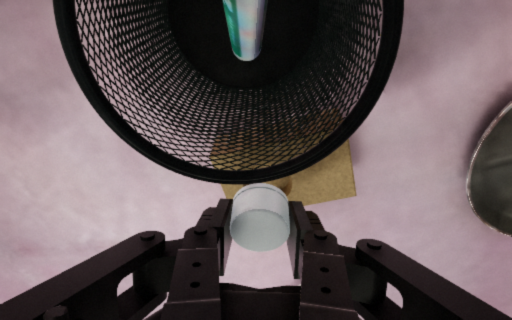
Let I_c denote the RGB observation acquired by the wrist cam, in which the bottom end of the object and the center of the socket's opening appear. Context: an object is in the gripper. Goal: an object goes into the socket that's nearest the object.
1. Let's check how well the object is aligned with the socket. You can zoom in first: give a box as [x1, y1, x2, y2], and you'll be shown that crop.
[210, 120, 340, 250]
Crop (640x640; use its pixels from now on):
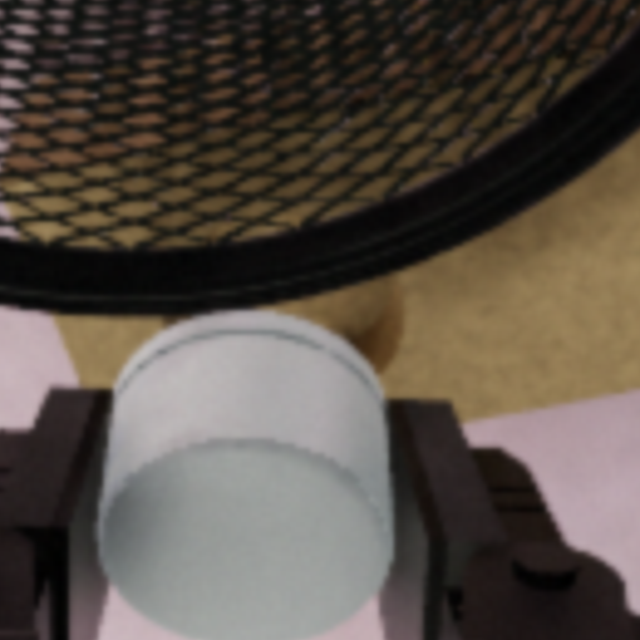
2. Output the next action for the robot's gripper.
Tilt the object's rear end 2.1 degrees closer to the camera, pivoting on its leading end. Shift the object 3.9 mm right and 5.9 mm farther from the camera. Then slide it straight in.
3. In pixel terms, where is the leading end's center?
(248, 418)
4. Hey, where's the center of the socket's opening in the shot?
(284, 318)
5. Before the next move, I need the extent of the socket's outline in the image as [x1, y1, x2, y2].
[163, 215, 405, 413]
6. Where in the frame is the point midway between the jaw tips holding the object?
(246, 503)
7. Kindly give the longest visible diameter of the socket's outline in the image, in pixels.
243
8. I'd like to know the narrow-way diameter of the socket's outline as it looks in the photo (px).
197
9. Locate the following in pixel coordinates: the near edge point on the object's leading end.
(249, 308)
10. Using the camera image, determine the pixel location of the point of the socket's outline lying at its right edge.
(405, 320)
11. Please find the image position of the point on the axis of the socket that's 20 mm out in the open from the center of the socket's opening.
(283, 421)
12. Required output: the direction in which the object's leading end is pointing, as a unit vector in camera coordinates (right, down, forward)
[0.03, -0.55, 0.84]
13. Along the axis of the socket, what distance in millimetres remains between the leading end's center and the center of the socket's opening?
26.7 mm
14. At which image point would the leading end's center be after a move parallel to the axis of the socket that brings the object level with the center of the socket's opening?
(253, 278)
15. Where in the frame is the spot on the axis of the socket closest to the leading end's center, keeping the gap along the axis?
(283, 461)
